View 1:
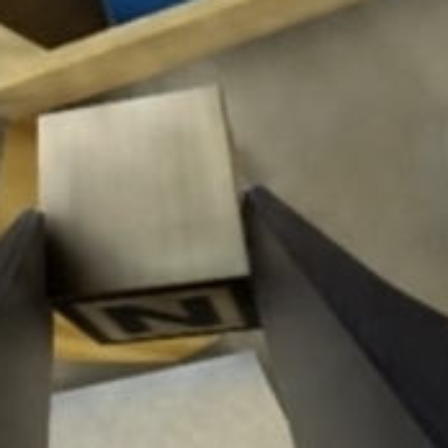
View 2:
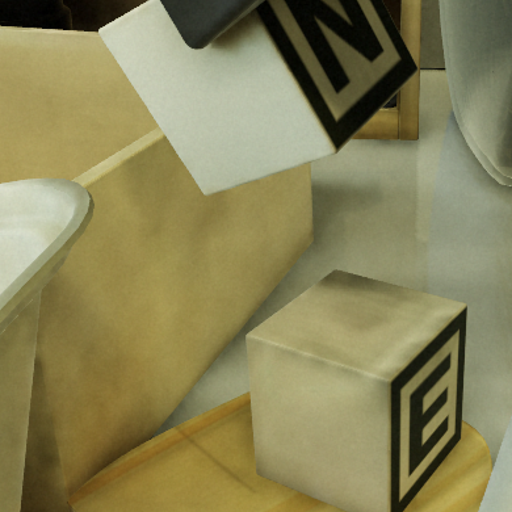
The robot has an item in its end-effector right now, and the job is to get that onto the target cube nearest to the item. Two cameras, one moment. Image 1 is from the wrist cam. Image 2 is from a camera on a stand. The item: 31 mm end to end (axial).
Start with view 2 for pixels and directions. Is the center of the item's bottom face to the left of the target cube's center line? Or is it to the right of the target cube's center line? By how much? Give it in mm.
Left, 7 mm

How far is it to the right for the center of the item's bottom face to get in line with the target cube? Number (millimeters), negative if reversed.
7

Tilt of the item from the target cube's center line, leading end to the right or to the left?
Right

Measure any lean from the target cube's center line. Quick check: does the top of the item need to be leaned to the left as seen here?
No.

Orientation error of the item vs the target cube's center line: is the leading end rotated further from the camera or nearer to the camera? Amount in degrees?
Nearer, 4°

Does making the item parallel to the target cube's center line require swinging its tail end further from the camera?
No

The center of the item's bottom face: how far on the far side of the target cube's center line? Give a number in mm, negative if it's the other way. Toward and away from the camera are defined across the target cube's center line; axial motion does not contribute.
3

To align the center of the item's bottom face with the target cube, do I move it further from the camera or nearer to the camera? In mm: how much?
Nearer, 3 mm
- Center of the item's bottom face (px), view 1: [173, 253]
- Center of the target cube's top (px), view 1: [170, 272]
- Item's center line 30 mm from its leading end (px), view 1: [136, 188]
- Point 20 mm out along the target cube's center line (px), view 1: [178, 286]
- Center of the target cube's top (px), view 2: [359, 317]
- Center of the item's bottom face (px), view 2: [313, 134]
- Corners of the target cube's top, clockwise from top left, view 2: [243, 332], [335, 266], [468, 303], [390, 382]
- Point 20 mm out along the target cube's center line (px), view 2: [358, 214]
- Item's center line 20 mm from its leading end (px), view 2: [250, 24]
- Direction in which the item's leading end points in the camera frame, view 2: [0.47, 0.81, 0.34]
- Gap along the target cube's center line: 33 mm
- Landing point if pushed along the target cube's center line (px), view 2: [318, 309]
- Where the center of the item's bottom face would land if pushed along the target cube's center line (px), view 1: [161, 237]

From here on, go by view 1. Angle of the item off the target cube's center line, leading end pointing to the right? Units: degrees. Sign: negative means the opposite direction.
14

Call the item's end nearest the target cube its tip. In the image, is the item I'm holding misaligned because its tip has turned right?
Yes
